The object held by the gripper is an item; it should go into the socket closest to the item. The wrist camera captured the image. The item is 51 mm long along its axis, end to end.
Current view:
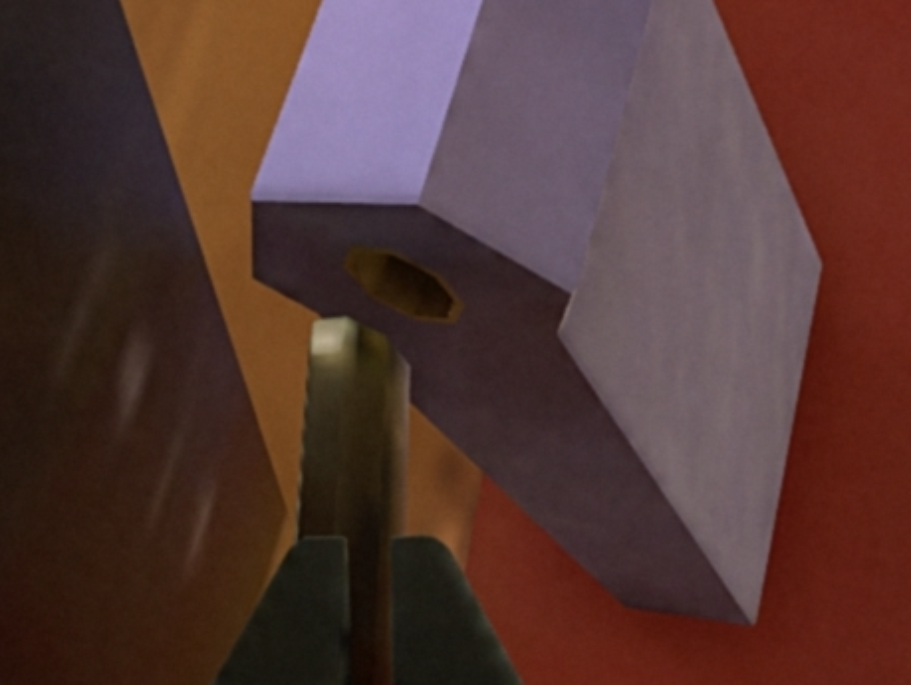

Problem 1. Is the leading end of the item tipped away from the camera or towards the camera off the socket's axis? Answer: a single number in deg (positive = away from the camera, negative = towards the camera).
18
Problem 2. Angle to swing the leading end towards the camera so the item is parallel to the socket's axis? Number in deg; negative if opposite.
18
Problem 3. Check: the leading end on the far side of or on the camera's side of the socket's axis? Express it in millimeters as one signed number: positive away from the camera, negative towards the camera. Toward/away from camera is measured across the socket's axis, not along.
-0.1
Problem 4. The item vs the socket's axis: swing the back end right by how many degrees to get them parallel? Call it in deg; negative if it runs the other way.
-12
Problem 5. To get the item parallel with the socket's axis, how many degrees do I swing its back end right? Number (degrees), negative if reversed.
-12
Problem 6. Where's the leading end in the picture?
(359, 349)
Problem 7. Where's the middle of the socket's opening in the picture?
(403, 285)
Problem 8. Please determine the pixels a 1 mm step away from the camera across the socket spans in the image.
5.4
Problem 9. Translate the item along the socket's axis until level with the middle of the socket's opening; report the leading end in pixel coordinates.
(382, 278)
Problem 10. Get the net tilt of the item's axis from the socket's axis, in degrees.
21°
